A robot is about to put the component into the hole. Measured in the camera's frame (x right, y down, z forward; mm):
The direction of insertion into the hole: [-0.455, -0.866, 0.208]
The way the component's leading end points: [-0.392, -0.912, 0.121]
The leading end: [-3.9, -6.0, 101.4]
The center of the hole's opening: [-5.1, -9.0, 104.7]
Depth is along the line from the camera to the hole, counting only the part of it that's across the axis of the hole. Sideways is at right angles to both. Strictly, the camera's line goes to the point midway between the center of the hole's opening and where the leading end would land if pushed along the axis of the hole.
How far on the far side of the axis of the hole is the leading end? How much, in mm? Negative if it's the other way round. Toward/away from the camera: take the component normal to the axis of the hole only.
-3
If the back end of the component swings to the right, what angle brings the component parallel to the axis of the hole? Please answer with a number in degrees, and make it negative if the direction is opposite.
4
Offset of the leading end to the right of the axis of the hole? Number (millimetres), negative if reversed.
0
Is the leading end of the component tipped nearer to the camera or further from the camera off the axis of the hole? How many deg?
5° nearer
